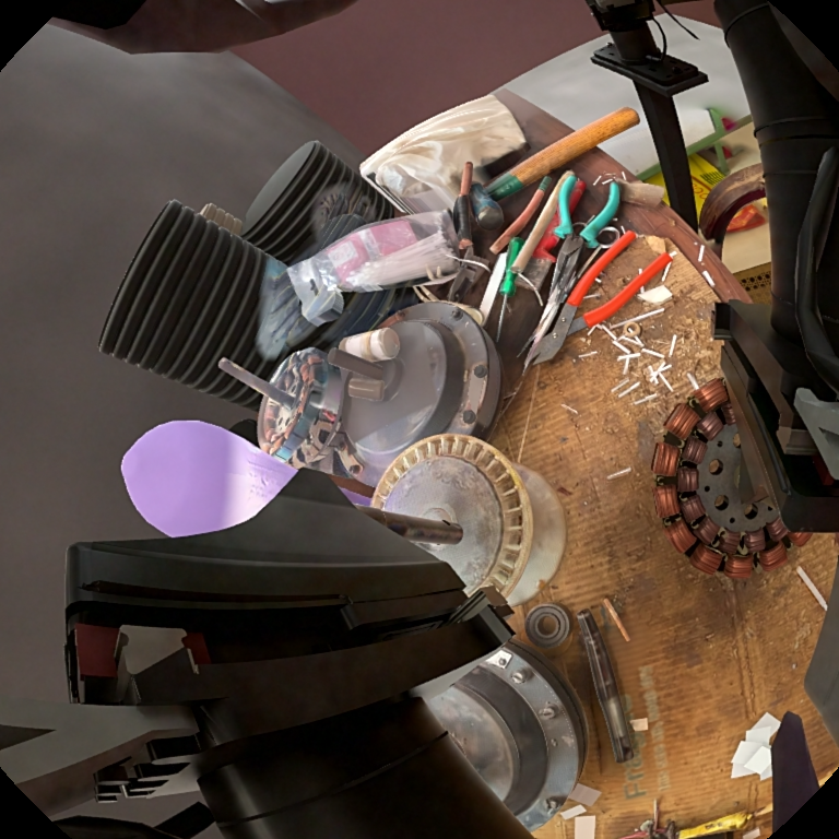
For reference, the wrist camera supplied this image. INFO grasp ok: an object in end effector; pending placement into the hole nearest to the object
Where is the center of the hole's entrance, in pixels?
[434, 528]
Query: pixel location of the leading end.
[454, 533]
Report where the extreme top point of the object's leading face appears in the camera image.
[455, 522]
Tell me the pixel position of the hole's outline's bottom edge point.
[432, 549]
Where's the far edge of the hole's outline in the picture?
[418, 526]
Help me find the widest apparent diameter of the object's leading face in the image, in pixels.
22 px
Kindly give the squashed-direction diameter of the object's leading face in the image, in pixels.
19 px
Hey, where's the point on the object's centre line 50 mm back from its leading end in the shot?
[400, 527]
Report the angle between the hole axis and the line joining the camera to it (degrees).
36 degrees
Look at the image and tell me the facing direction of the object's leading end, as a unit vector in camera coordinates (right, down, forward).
[0.62, 0.30, 0.72]
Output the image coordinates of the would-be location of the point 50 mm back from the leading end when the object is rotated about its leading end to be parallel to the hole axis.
[401, 528]
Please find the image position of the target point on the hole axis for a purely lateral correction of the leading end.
[434, 528]
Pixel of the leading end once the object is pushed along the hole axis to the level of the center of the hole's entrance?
[454, 534]
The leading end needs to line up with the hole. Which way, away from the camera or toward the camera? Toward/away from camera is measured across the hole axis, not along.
away
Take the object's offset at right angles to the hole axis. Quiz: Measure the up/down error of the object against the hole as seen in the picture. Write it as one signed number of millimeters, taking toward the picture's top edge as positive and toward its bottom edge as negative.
-2.1 mm
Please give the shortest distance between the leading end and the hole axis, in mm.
15.2 mm
